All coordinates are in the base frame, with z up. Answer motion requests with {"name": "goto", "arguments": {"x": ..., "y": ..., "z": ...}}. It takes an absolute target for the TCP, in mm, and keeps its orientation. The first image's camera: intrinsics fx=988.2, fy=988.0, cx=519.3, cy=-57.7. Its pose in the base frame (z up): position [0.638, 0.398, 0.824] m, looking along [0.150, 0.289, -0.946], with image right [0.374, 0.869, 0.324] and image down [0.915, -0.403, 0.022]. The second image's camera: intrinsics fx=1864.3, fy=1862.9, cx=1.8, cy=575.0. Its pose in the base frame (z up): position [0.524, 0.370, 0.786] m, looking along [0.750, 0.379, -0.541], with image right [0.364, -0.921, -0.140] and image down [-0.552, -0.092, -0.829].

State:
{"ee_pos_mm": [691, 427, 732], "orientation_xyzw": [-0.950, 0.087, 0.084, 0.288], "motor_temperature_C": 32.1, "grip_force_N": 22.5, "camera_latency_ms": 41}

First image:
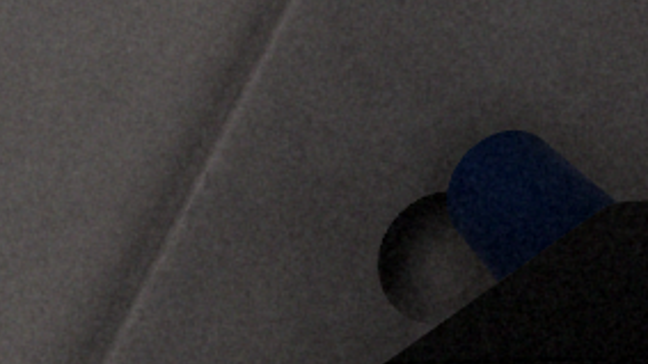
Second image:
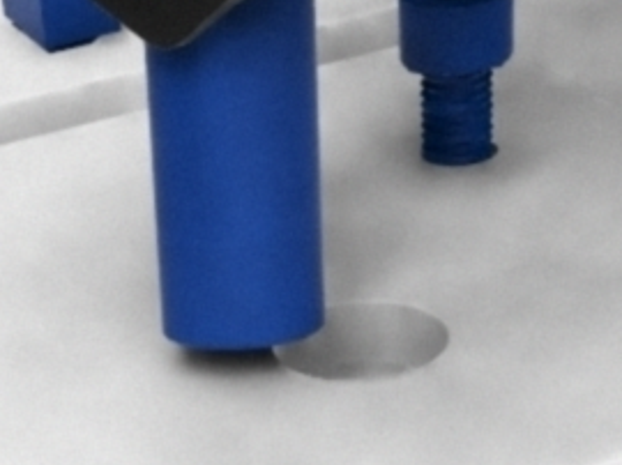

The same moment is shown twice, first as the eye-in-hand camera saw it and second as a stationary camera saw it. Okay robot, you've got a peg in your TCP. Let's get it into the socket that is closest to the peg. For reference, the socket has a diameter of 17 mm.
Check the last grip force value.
22.5 N

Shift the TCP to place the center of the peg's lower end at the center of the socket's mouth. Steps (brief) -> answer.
Now at [691, 427, 732]
Move by [6, -10, -3]
x: 691 + 6 = 697
y: 427 - 10 = 417
z: 732 - 3 = 729
Final answer: {"name": "goto", "arguments": {"x": 697, "y": 417, "z": 729}}
